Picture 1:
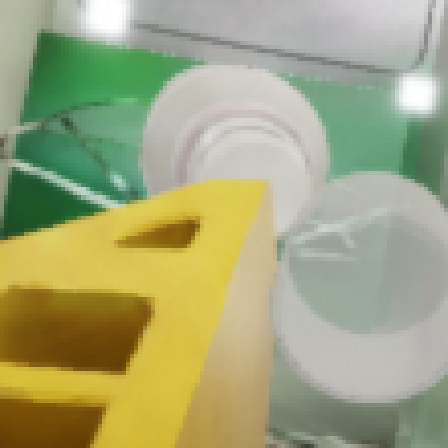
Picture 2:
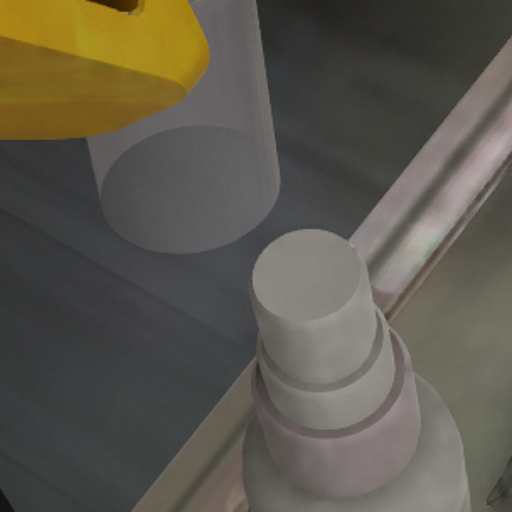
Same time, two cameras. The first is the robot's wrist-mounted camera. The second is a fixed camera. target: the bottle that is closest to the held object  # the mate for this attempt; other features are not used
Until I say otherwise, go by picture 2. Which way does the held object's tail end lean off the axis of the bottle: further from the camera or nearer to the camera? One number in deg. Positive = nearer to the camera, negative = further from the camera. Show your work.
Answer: Leading end at [189, 187]
10 mm back along its center line: [174, 103]
If it were straight, that would be at [169, 117]
The difference has a component of 13.0 px further from the camera
At about 8.99 px/mm, that's 13.0 / 8.99 = 1.4 mm
Its tail end leans asin(1.4 / 10) = 8° that way, so its leading end points nearer to the camera
Answer: -8
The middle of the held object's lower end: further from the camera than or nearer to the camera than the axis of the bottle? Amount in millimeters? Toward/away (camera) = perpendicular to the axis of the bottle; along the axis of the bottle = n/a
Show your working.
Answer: Leading end at [189, 187], bottle at [306, 273]
Gap along the axis ≈ 25.9 mm
Pushed straight on, it lands at [234, 335]
Its miss has a component of 41.6 px nearer to the camera
Scale that way ≈ 8.02 px/mm
Offset = 41.6 / 8.02 = 5.2 mm
Answer: nearer, 5.2 mm
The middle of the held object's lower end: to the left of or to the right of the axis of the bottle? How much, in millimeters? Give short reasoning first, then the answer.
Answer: Leading end at [189, 187], bottle at [306, 273]
Gap along the axis ≈ 25.9 mm
Pushed straight on, it lands at [234, 335]
Its miss has a component of 85.5 px to the left
Scale that way ≈ 9.6 px/mm
Offset = 85.5 / 9.6 = 8.9 mm
Answer: left, 8.9 mm
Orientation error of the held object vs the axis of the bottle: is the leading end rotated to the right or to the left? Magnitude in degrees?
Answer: left, 4 degrees
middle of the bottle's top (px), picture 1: [256, 190]
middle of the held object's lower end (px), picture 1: [373, 254]
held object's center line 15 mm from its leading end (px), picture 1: [372, 285]
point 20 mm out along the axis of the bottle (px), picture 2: [282, 158]
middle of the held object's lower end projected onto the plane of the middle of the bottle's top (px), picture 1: [339, 221]
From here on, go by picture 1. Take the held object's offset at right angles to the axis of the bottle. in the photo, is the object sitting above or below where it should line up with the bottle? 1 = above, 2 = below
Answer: 2
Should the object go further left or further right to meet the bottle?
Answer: left
